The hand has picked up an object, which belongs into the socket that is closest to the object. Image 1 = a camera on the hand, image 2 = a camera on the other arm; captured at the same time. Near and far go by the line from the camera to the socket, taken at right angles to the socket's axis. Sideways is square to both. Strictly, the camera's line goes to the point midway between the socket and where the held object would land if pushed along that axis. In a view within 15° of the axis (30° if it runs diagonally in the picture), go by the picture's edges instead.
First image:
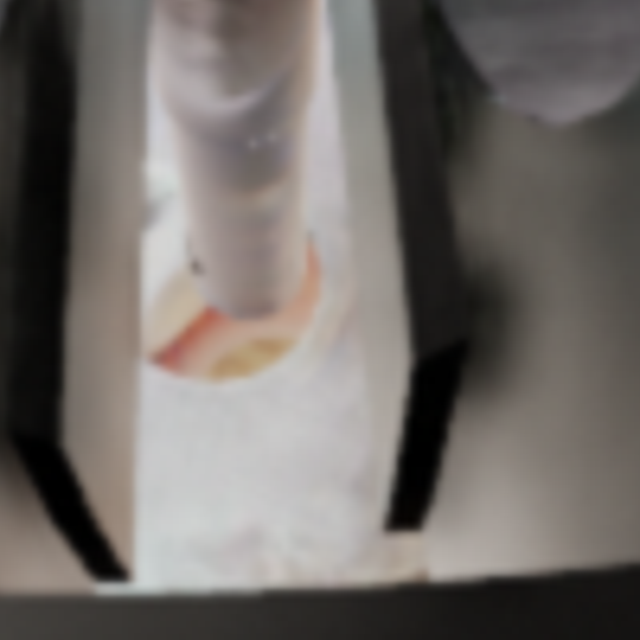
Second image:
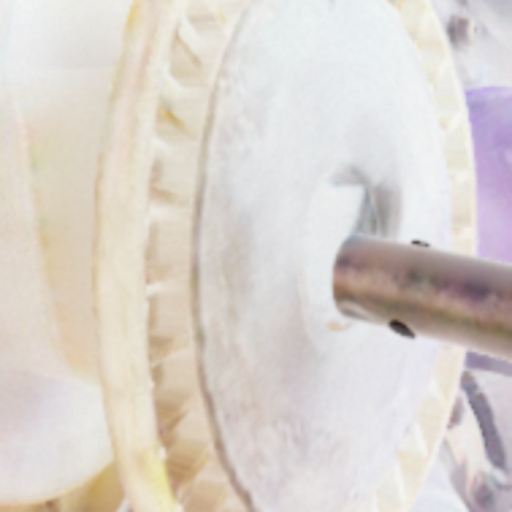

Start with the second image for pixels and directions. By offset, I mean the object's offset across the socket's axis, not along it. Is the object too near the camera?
Yes
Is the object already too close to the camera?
Yes
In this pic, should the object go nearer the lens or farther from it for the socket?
Farther
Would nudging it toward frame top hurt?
No
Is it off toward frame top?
No
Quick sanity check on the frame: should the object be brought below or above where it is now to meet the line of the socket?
Above
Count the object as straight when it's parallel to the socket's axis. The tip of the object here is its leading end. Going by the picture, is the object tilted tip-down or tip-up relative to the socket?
tip-up
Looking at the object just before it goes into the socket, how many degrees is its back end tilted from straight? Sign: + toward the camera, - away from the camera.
+3°
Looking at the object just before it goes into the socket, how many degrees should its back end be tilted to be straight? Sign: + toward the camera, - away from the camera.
-3°
